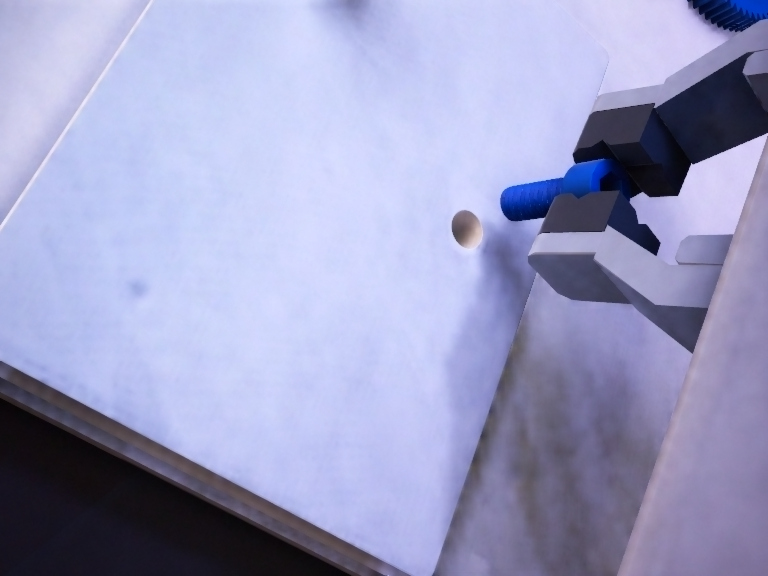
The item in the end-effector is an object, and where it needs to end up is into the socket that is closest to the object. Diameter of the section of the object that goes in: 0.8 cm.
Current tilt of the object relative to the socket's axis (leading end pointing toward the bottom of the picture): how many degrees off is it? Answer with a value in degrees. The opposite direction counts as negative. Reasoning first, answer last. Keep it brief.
Leading end at (512, 203)
20 mm back along its center line: (581, 193)
If it were straight, that would be at (577, 179)
The difference has a component of 14.9 px toward the bottom of the picture
At about 4.82 px/mm, that's 14.9 / 4.82 = 3.1 mm
Its tail end leans asin(3.1 / 20) = 9° that way, so its leading end points toward the top of the picture
Answer: -9
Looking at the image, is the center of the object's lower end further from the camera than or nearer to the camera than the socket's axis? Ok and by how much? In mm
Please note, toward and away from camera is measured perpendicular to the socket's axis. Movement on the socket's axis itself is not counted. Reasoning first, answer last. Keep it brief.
Leading end at (512, 203), socket at (467, 229)
Gap along the axis ≈ 9.2 mm
Pushed straight in, it lands at (486, 213)
Its miss has a component of 23.3 px further from the camera
Scale that way ≈ 3.22 px/mm
Offset = 23.3 / 3.22 = 7.2 mm
Answer: further, 7.2 mm
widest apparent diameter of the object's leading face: 35 px
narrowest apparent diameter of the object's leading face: 25 px
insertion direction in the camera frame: [-0.55, 0.18, 0.82]
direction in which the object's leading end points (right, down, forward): [-0.59, 0.03, 0.81]
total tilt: 9°
